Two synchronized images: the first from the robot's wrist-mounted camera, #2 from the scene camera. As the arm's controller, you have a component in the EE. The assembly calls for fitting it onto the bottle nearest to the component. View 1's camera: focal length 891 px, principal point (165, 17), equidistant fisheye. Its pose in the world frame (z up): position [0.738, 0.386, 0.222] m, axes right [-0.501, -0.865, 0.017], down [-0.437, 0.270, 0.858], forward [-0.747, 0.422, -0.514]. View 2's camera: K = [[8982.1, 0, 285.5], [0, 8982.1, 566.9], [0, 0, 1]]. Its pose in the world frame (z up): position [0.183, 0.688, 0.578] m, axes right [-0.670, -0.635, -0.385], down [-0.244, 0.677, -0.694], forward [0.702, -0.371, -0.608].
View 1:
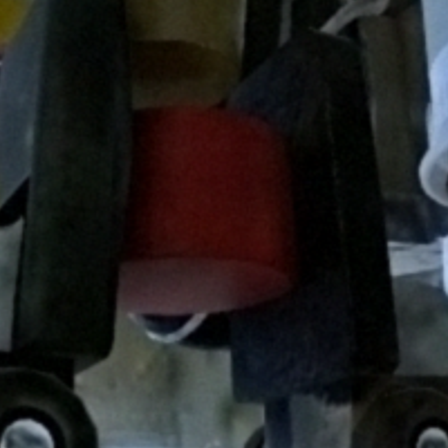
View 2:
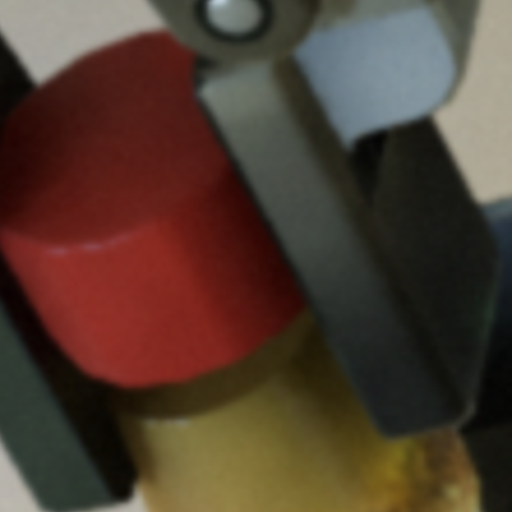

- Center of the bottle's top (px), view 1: (154, 82)
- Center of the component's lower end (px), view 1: (173, 154)
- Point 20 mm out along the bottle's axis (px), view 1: (157, 267)
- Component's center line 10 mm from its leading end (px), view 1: (174, 245)
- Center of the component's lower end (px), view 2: (200, 275)
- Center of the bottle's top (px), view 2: (207, 336)
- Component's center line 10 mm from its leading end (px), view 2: (146, 178)
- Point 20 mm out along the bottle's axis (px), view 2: (102, 144)
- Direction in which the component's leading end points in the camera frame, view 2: [0.39, 0.70, 0.60]
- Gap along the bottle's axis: 7.1 mm
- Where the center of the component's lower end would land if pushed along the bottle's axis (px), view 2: (237, 343)
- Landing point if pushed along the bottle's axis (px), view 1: (171, 92)
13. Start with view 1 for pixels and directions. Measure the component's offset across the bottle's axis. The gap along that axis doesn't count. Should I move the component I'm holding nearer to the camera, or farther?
I should move it nearer.
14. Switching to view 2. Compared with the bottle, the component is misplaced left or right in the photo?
Right
